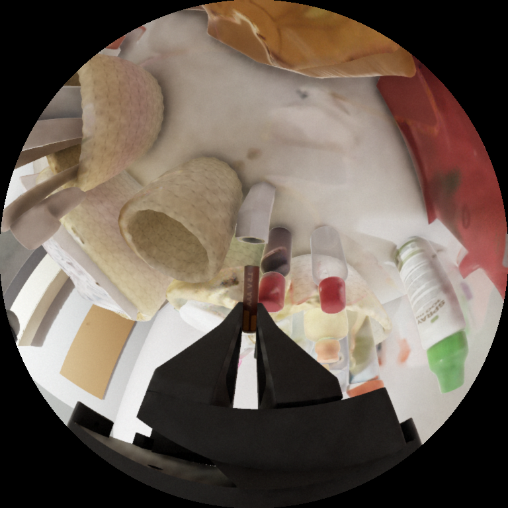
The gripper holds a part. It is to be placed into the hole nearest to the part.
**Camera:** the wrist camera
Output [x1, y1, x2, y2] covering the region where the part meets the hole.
[170, 210, 310, 350]
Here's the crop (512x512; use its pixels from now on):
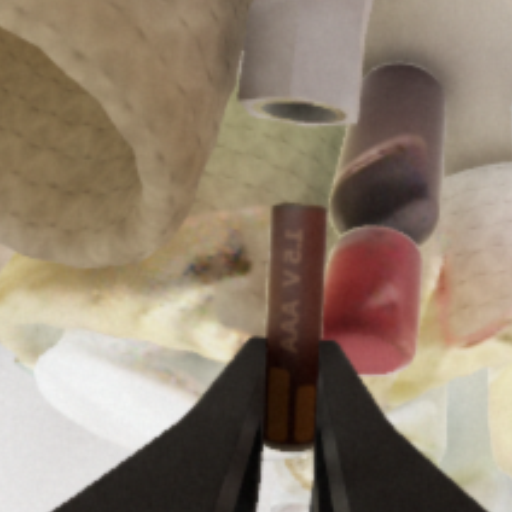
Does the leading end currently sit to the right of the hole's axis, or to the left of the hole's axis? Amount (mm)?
right, 1.7 mm
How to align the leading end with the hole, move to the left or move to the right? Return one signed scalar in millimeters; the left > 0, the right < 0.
+1.7
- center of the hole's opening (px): (299, 112)
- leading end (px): (299, 205)
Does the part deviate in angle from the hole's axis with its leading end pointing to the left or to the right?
left
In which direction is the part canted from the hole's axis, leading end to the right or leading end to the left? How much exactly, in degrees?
left, 3°
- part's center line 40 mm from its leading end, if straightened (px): (276, 426)
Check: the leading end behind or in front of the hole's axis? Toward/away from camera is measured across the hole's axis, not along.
in front
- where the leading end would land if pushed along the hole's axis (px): (309, 105)
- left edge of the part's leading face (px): (270, 204)
